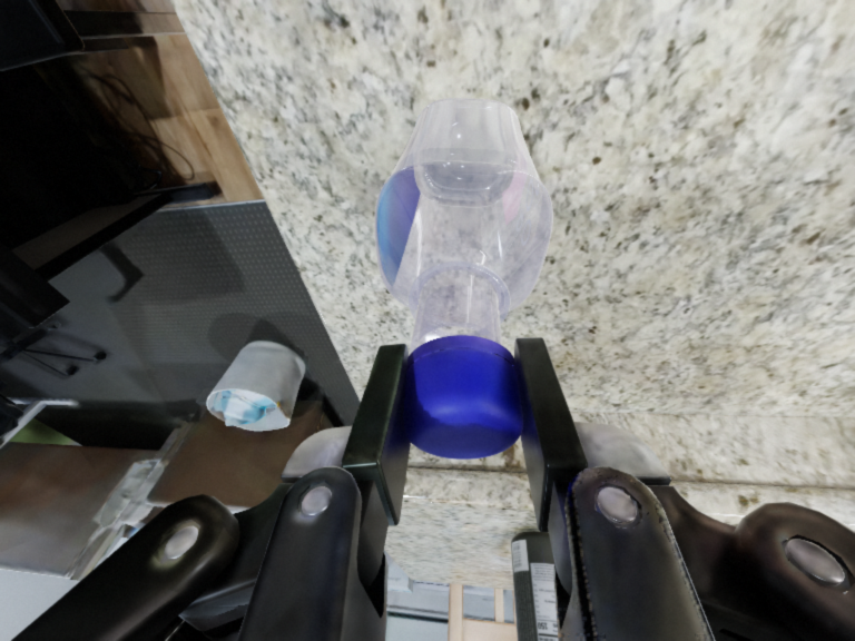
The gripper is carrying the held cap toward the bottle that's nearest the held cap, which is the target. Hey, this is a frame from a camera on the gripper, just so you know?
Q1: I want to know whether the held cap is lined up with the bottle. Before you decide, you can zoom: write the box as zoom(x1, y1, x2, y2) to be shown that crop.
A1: zoom(360, 270, 580, 490)
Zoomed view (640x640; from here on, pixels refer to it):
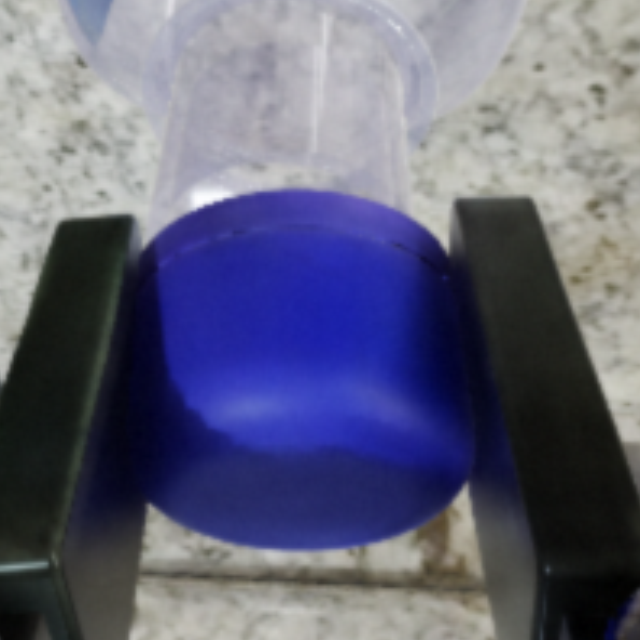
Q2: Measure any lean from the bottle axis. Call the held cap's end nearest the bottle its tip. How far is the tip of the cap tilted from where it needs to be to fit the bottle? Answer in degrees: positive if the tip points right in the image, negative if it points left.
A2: -4°
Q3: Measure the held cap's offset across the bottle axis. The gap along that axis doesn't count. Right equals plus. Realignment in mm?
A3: -1.4 mm
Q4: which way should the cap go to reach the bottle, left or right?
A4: left
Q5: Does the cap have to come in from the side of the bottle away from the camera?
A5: Yes
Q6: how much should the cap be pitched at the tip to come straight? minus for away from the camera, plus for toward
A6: -4°
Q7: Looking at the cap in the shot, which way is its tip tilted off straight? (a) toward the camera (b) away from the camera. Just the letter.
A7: a
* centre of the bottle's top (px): (278, 245)
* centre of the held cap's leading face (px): (291, 289)
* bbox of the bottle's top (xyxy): [147, 148, 416, 326]
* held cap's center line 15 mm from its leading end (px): (296, 437)
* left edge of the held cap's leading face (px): (132, 288)
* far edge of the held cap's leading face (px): (285, 369)
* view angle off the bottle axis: 49°
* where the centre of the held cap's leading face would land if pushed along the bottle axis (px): (291, 277)
